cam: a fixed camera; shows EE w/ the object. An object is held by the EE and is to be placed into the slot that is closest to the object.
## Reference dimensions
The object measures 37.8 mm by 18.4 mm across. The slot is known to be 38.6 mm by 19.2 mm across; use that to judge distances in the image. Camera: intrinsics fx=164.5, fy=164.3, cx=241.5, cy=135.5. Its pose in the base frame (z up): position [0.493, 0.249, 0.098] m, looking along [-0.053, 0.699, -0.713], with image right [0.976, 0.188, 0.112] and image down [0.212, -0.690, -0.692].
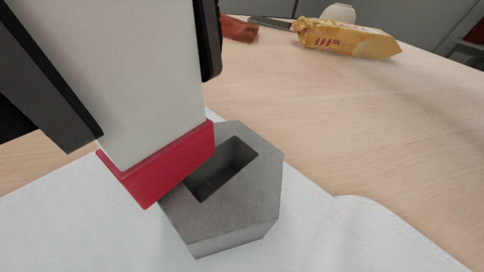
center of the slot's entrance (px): (220, 163)
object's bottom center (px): (173, 166)
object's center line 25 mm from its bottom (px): (157, 125)
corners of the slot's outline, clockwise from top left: (174, 173), (234, 134), (259, 154), (200, 203)
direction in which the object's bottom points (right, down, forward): [-0.06, 0.73, 0.68]
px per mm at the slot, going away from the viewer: 1.7
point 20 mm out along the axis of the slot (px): (221, 135)
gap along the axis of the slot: 1.2 mm
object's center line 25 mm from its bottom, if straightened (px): (160, 127)
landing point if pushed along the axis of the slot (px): (173, 168)
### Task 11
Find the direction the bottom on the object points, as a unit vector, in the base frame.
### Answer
[0.06, -0.04, -1.00]
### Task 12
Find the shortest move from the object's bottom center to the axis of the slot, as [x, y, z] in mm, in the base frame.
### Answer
[20.2, 8.6, 0.0]
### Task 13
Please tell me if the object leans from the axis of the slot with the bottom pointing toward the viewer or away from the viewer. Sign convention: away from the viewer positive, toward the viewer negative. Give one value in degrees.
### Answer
-4
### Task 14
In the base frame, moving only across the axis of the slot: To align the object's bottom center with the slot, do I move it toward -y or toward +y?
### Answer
+y
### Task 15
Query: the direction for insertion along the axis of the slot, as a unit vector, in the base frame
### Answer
[0.00, 0.00, -1.00]
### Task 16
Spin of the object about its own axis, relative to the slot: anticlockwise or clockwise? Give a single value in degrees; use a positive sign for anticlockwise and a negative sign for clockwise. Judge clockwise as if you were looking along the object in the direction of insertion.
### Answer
6
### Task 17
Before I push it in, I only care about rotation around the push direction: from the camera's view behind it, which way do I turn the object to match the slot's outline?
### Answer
Clockwise
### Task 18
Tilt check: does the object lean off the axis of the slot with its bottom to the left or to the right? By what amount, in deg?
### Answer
2° right
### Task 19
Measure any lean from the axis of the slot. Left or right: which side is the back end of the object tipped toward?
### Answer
Left
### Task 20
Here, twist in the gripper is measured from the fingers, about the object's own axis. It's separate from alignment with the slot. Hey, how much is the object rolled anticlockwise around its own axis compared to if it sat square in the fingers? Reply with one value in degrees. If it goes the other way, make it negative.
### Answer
-6
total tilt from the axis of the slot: 4°
